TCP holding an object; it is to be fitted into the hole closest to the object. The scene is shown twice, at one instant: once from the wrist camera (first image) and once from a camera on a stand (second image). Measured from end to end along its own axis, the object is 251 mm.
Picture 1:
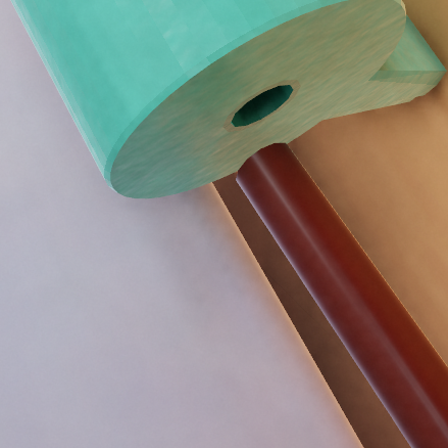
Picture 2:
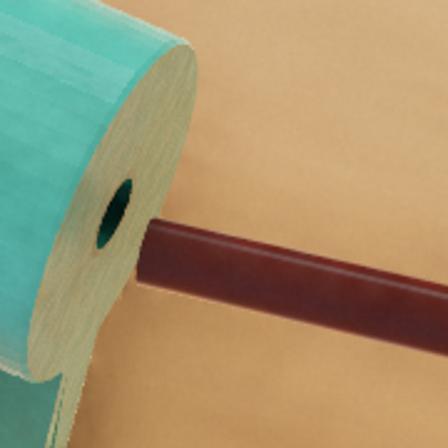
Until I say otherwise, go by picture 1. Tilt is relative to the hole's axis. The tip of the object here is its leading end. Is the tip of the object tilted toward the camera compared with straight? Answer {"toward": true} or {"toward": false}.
{"toward": false}
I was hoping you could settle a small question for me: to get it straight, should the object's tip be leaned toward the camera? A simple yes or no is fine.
Yes
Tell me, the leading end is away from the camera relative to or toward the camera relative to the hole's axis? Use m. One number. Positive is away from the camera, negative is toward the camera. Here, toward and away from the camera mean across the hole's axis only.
0.002
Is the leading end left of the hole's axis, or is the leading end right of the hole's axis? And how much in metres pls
Left, 0.003 m
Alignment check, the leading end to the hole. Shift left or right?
Right
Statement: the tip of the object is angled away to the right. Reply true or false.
false
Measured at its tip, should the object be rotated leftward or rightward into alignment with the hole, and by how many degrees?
Rightward, 3°
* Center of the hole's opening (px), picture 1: (262, 106)
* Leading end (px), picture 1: (263, 163)
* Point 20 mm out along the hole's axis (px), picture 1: (366, 275)
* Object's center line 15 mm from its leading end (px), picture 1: (344, 281)
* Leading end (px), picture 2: (145, 250)
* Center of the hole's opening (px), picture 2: (114, 213)
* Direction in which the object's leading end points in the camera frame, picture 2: [-0.97, -0.22, 0.12]
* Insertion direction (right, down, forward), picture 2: [-0.90, -0.40, 0.17]
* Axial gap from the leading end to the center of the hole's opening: 0.005 m
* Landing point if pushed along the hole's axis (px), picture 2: (99, 230)
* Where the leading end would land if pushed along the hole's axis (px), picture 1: (239, 125)
